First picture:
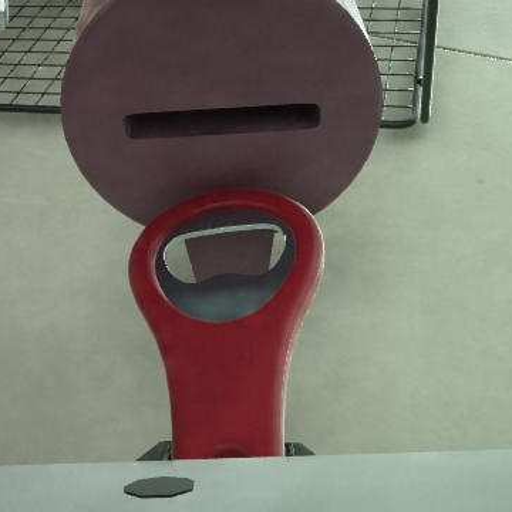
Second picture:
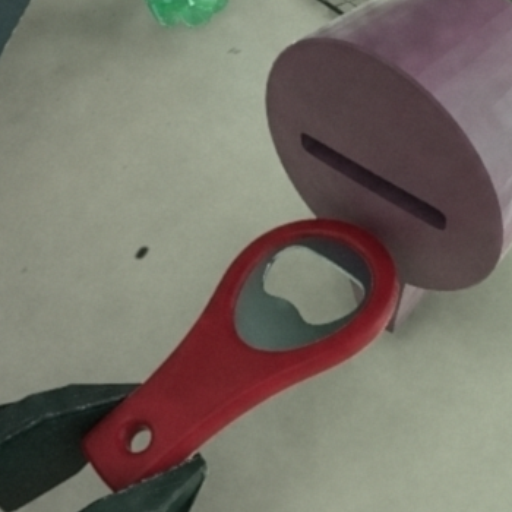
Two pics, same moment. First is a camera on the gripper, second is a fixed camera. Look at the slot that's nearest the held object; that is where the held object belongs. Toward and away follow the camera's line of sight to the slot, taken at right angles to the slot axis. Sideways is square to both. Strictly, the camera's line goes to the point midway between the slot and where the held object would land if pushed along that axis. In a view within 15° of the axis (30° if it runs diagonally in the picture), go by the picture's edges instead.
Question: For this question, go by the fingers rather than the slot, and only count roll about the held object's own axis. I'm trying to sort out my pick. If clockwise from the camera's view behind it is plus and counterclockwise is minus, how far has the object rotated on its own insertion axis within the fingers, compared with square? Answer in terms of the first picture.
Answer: -6°
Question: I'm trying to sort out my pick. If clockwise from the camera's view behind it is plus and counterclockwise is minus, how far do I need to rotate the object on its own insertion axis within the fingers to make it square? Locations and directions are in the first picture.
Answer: 6°
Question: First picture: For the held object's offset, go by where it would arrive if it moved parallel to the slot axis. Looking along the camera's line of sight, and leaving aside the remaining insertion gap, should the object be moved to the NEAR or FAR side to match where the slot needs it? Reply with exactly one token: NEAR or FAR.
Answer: NEAR
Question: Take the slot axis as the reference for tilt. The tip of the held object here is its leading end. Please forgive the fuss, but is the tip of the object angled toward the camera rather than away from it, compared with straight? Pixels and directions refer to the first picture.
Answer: Yes
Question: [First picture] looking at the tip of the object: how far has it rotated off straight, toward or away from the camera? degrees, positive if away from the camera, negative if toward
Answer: -2°
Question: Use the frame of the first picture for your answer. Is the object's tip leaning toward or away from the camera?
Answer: It's leaning toward the camera.
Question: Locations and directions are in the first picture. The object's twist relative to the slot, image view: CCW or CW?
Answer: CCW
